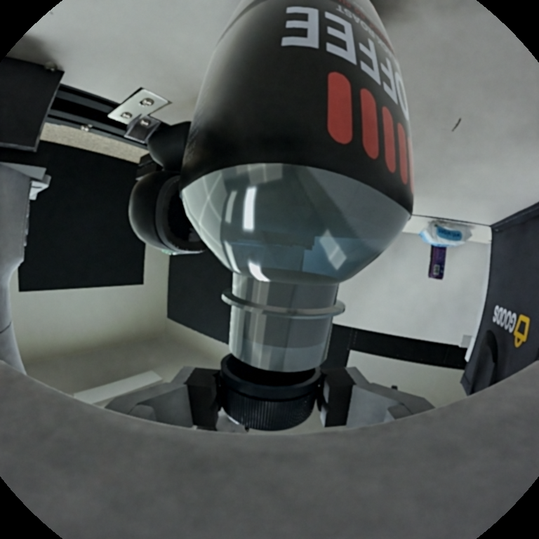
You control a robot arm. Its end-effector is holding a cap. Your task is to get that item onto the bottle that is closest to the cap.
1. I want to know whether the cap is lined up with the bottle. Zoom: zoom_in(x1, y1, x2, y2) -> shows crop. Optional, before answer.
zoom_in(150, 240, 350, 440)
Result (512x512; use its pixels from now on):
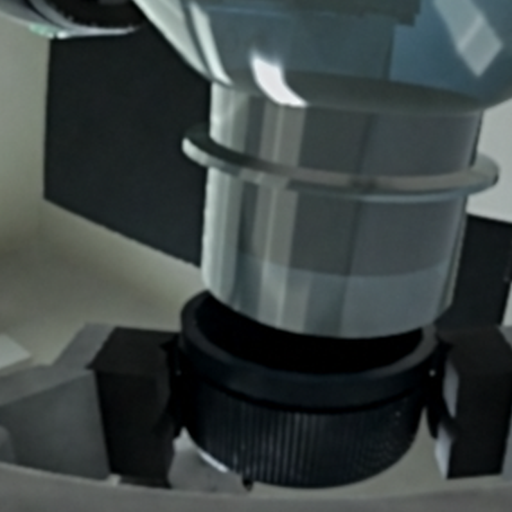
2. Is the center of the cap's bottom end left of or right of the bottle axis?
left
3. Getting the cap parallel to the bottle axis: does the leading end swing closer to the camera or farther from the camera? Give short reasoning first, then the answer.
Leading end at (309, 319)
10 mm back along its center line: (303, 375)
If it were straight, that would be at (302, 373)
The difference has a component of 2.2 px closer to the camera
At about 3.33 px/mm, that's 2.2 / 3.33 = 0.7 mm
Its tail end leans asin(0.7 / 10) = 4° that way, so its leading end points farther from the camera
=> closer
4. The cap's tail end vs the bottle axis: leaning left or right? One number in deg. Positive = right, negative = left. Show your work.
Leading end at (309, 319)
10 mm back along its center line: (303, 375)
If it were straight, that would be at (302, 373)
The difference has a component of 1.7 px right
At about 6.37 px/mm, that's 1.7 / 6.37 = 0.3 mm
Its tail end leans asin(0.3 / 10) = 2° that way, so its leading end points left
=> 2
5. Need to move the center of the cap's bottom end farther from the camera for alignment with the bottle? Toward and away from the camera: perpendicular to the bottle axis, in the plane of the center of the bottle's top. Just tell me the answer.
no
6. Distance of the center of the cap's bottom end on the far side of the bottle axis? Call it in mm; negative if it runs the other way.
9.5
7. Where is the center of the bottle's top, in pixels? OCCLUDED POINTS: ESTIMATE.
(327, 276)
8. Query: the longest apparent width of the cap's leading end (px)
258
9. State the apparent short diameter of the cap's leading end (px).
104
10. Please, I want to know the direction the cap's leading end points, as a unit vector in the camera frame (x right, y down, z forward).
[0.08, -1.00, -0.01]
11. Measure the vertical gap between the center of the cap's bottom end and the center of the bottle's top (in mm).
11.7
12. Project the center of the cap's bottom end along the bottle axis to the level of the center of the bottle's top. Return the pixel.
(317, 249)
